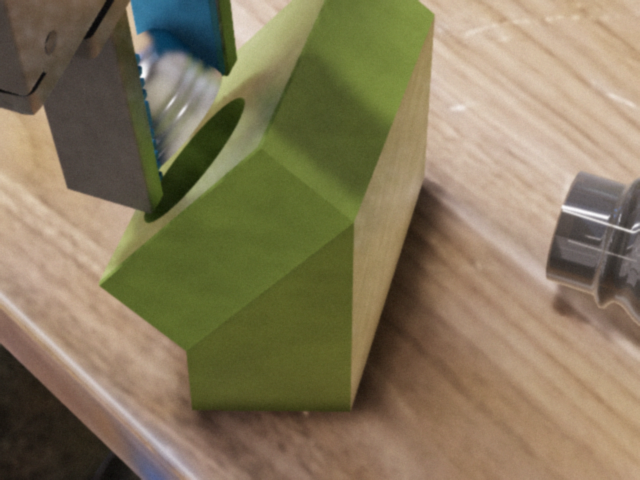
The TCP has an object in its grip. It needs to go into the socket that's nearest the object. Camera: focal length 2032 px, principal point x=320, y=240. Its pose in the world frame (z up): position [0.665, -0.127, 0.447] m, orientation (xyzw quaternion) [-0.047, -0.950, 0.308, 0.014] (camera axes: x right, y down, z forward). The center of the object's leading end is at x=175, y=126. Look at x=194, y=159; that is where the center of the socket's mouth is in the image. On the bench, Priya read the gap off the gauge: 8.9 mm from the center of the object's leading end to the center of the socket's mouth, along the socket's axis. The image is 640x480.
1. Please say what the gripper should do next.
Swing the object's tail end 3° away from the viewer, pivoting on its leading end. Move the object 3.5 mm toward the bottom of the picture and 1.8 mm away from the viewer. Then guide it straight in.

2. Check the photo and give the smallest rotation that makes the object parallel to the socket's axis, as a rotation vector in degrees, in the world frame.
[2, 2, -1]

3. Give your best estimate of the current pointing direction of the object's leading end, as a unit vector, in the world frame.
[-0.70, 0.37, -0.61]
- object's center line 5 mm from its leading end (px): x=159, y=113
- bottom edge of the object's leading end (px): x=131, y=181
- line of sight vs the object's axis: 76°
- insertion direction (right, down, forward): [0.76, 0.60, 0.27]
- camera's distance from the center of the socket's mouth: 49.2 cm
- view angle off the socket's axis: 78°
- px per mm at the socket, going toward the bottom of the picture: 4.1
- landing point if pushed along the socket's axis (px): x=204, y=149
